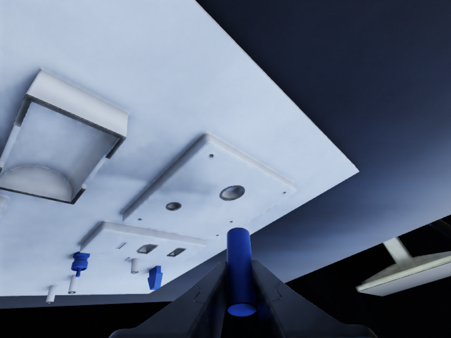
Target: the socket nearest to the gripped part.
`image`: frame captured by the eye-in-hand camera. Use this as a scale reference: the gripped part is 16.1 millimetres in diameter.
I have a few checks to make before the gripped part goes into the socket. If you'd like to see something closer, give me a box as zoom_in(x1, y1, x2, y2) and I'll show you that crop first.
zoom_in(120, 148, 310, 338)
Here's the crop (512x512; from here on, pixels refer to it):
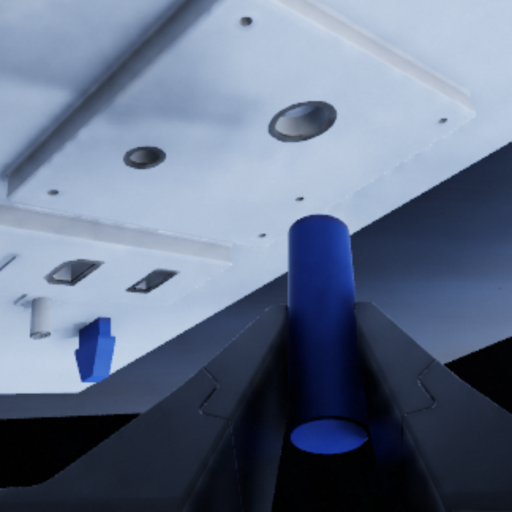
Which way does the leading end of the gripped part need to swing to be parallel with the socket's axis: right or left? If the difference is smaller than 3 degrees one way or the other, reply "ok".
left
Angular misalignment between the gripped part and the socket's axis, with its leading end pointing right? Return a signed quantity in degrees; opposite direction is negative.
9.2
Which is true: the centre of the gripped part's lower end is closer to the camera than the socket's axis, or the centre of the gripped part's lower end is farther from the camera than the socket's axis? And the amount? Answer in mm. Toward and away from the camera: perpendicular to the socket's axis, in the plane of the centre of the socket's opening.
closer, 5.8 mm
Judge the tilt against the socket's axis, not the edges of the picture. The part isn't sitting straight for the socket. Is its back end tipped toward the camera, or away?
Toward
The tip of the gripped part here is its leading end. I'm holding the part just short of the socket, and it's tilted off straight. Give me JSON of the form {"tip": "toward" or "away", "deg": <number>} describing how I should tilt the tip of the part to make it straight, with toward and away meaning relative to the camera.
{"tip": "toward", "deg": 16.9}
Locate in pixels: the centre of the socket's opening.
(302, 122)
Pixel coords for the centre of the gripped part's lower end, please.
(318, 232)
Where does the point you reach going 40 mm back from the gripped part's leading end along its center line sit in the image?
(326, 388)
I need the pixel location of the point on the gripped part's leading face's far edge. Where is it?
(322, 251)
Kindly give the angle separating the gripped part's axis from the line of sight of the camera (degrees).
51.7 degrees
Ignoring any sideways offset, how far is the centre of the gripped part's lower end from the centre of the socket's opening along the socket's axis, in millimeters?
37.7 mm
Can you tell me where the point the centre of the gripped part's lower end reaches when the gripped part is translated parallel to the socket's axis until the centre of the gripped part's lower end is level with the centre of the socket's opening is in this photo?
(288, 115)
